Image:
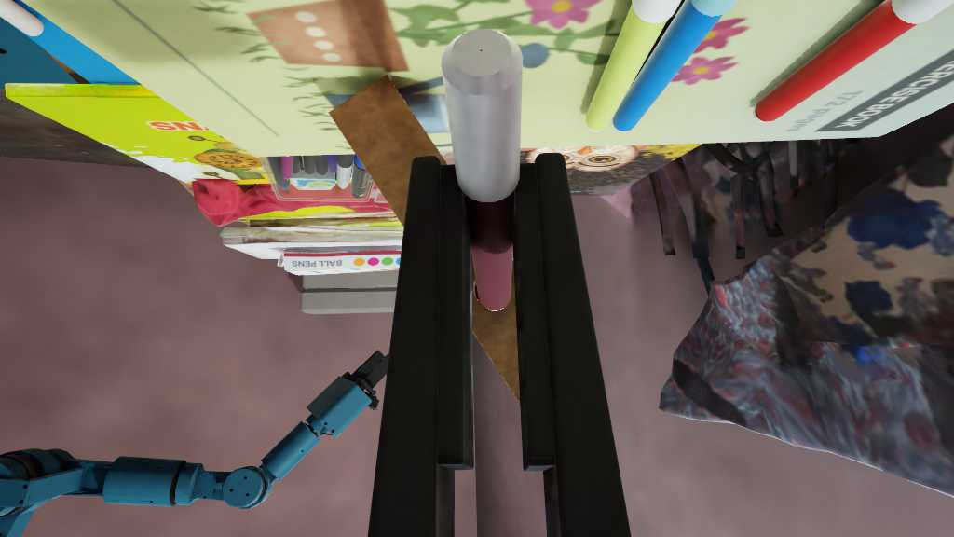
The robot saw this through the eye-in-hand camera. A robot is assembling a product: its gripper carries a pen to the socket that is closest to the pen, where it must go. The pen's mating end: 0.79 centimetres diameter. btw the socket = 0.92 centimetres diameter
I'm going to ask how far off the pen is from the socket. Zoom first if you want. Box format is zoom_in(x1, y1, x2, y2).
zoom_in(440, 260, 540, 360)
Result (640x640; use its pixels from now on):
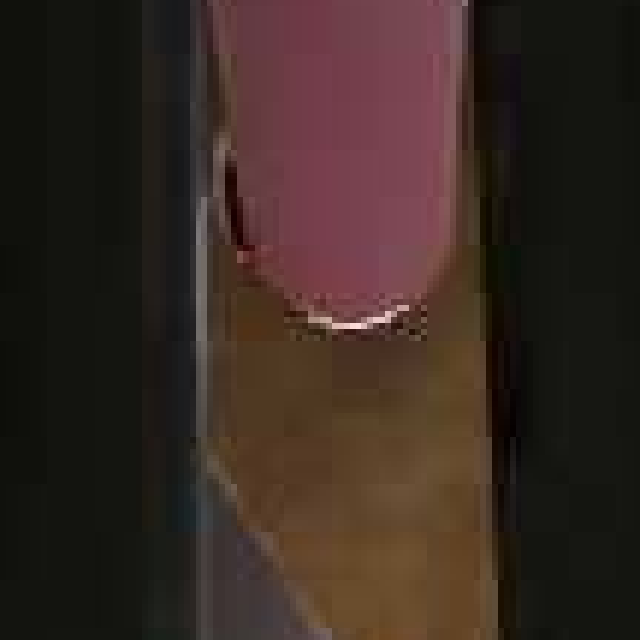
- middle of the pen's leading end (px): x=351, y=258
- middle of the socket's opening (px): x=325, y=177
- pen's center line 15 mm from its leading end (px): x=344, y=135
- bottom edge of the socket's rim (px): x=326, y=294
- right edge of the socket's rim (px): x=441, y=177
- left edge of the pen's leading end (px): x=270, y=259
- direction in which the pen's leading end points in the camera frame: [0.05, 0.35, 0.94]
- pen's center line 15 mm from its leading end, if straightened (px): x=352, y=245
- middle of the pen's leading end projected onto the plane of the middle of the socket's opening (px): x=351, y=260
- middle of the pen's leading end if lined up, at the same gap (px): x=325, y=174
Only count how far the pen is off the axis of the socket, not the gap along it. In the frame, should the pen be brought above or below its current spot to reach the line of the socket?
Above
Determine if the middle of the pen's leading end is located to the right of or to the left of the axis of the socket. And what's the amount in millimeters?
1.0 mm right
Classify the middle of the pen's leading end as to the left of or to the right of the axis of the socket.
right
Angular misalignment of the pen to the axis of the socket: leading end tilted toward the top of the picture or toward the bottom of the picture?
down
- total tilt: 15°
